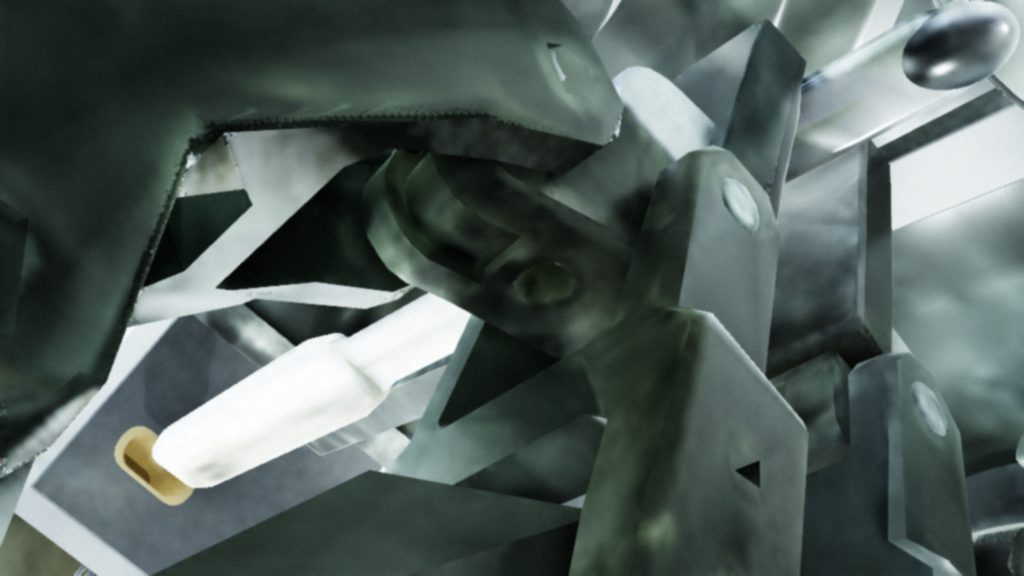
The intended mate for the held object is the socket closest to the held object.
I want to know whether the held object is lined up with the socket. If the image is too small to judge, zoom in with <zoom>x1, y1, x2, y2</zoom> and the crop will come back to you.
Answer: <zoom>30, 276, 330, 576</zoom>
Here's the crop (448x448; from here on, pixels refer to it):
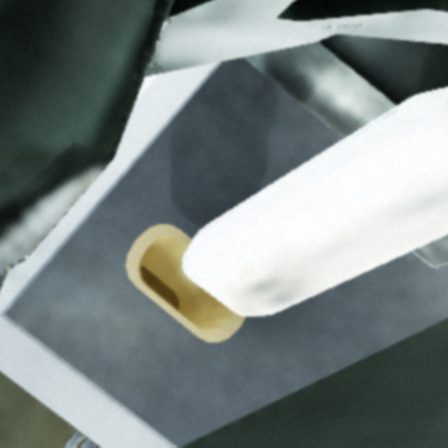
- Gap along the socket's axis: 13 mm
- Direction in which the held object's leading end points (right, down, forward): [-0.61, 0.33, 0.72]
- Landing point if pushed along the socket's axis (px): [190, 284]
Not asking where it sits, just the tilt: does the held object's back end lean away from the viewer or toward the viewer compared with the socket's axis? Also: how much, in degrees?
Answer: Toward, 4°
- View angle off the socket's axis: 24°
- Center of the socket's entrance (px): [189, 283]
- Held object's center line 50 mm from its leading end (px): [341, 214]
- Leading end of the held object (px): [221, 280]
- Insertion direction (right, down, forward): [-0.69, 0.19, 0.70]
